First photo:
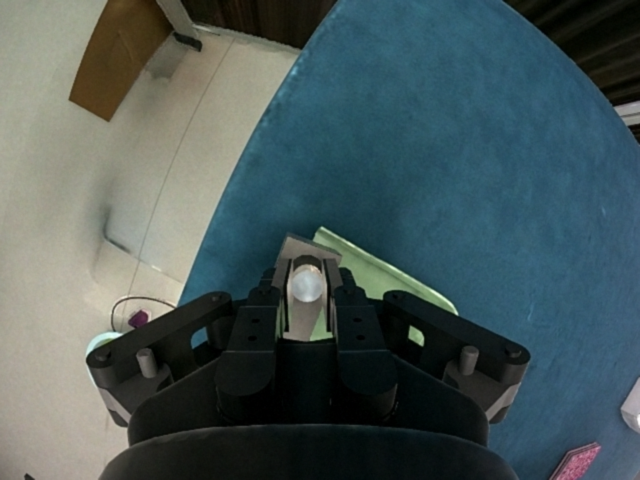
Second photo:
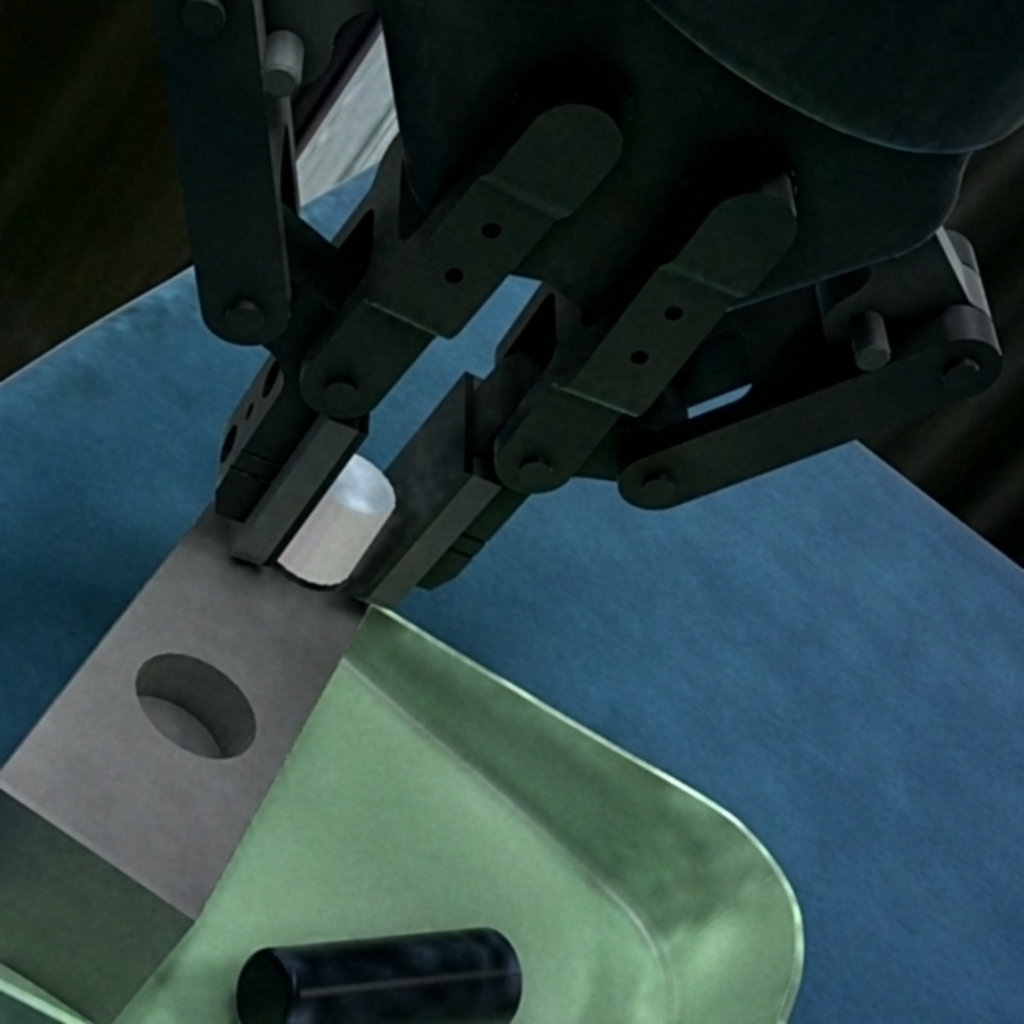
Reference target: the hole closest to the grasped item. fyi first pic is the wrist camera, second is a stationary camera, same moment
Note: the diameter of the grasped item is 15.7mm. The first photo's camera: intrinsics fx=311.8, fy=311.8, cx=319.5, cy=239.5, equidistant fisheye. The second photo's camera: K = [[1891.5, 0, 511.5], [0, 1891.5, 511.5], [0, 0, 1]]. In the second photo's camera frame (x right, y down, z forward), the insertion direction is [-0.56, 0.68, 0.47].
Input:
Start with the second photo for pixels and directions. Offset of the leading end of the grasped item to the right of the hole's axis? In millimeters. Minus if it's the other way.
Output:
1
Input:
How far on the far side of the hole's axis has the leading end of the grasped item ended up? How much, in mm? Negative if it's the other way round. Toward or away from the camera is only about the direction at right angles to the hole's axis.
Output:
-3
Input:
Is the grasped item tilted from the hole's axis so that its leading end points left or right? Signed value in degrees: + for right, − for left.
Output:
3
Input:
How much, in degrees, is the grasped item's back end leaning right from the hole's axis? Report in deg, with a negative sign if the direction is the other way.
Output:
-3
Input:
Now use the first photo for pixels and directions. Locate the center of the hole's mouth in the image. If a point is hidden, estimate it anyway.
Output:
(306, 272)
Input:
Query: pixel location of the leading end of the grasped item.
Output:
(306, 278)
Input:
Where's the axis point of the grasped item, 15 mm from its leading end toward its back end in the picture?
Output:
(307, 286)
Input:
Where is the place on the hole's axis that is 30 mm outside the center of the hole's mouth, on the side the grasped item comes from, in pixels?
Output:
(310, 286)
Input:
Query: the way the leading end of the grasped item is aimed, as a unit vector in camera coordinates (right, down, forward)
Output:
[-0.04, -0.10, 0.99]
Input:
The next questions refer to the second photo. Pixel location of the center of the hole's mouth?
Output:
(300, 548)
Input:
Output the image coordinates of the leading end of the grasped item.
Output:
(307, 550)
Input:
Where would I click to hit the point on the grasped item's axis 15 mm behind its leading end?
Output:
(349, 485)
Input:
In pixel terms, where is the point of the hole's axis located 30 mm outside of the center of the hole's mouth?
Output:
(396, 420)
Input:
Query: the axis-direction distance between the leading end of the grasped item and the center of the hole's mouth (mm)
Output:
2 mm
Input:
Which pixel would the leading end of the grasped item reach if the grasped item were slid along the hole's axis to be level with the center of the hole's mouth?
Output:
(300, 559)
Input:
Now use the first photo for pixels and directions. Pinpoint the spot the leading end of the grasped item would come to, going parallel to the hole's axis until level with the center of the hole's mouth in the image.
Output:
(306, 278)
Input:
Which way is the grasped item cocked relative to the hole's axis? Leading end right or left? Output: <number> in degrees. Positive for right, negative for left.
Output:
3
